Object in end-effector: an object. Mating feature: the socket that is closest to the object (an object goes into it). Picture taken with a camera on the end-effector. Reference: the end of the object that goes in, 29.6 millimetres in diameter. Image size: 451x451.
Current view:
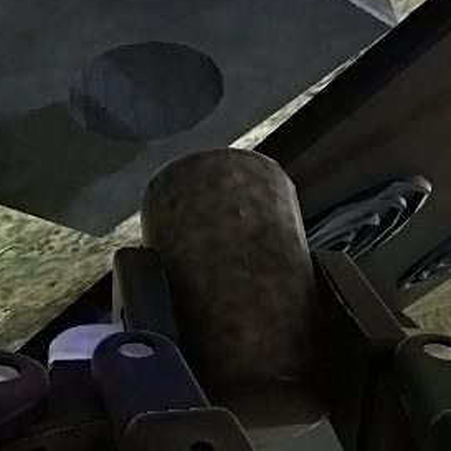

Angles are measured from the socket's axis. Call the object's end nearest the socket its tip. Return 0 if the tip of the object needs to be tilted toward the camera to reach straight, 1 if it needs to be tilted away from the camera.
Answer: 0
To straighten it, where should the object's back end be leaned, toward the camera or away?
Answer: It should be leaned away from the camera.
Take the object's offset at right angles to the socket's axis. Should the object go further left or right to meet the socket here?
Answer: left
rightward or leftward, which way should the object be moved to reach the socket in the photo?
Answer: leftward
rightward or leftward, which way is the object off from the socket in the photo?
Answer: rightward
